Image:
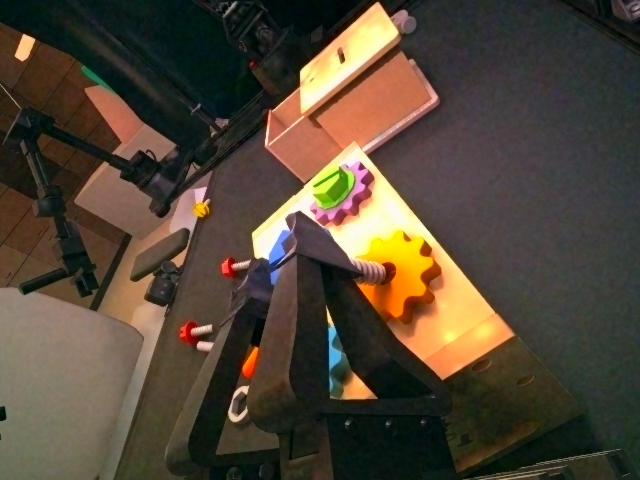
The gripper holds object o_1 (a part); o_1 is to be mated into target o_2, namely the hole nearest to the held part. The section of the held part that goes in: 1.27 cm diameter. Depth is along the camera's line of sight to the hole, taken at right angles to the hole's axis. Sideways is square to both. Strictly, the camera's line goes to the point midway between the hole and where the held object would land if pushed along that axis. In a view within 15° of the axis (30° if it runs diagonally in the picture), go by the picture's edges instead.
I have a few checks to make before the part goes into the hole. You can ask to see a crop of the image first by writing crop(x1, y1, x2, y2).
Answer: crop(340, 220, 440, 320)
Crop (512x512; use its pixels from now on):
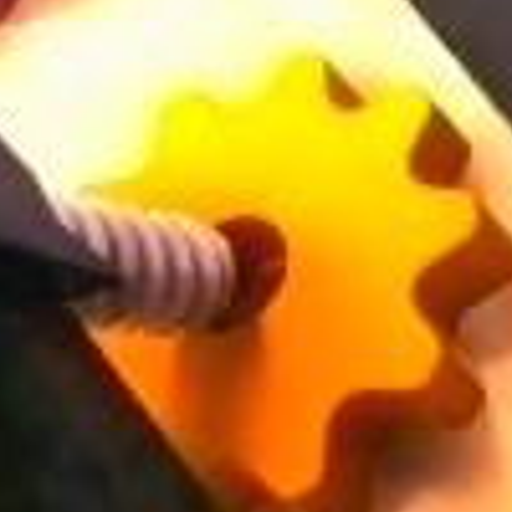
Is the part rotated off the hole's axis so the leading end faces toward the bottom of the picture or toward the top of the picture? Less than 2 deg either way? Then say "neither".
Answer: up
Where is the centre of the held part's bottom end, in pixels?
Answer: (196, 275)
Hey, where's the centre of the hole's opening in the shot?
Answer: (229, 273)
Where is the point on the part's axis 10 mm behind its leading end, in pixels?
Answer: (130, 264)
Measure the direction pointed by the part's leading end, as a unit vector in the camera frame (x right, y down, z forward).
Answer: [0.75, 0.17, 0.64]
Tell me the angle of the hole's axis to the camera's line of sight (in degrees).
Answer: 44 deg
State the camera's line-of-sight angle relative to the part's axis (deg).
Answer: 40 deg
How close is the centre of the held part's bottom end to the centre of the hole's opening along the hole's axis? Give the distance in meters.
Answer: 0.0039 m
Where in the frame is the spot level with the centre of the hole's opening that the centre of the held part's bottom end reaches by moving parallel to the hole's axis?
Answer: (216, 293)
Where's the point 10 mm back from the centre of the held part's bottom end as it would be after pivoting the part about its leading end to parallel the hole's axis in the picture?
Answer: (141, 228)
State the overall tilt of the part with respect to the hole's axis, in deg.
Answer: 22 deg
